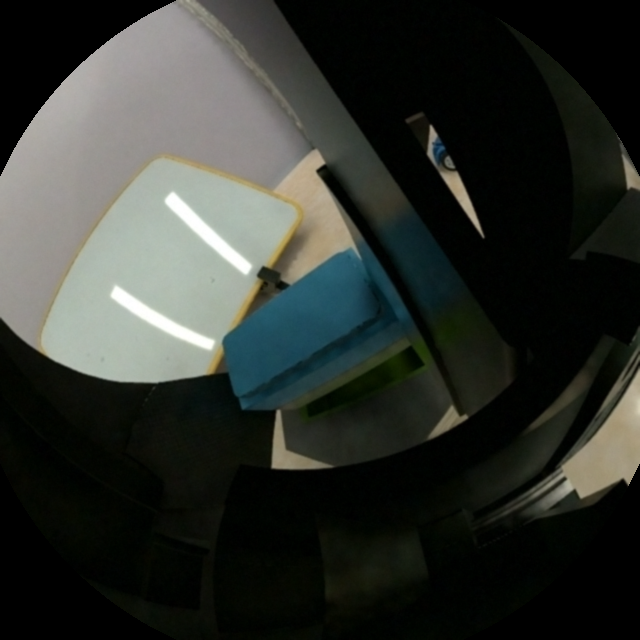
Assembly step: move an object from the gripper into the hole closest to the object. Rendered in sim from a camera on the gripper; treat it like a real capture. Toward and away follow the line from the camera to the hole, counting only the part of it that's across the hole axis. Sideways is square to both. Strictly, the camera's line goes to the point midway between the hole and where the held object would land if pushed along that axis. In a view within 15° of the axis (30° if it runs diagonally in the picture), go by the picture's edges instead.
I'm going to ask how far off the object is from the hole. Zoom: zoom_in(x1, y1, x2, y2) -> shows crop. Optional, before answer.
zoom_in(230, 250, 500, 520)
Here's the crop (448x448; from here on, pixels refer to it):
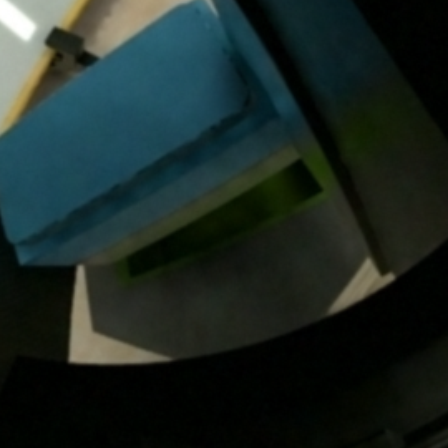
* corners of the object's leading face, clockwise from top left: (76, 174), (244, 66), (302, 157), (109, 264)
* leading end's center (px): (177, 168)

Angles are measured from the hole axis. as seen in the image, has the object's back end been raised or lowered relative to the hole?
it's been lowered.

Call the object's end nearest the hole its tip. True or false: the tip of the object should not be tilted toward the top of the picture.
True

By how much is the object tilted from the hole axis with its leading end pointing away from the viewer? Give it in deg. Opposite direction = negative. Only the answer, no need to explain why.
14.1

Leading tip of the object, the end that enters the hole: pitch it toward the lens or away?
Toward the lens
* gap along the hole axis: 13 mm

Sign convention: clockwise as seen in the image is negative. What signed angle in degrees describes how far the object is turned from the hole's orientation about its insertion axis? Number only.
4.4

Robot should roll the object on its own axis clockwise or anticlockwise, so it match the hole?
clockwise
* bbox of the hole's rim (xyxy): [115, 104, 324, 278]
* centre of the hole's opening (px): (207, 193)

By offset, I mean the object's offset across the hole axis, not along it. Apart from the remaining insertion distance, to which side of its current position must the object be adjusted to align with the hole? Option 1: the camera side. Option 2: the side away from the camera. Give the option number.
1

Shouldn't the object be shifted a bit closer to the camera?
Yes
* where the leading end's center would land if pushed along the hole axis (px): (197, 185)
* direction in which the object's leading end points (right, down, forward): [0.44, 0.29, 0.85]
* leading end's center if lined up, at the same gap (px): (187, 177)
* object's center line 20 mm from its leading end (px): (145, 153)
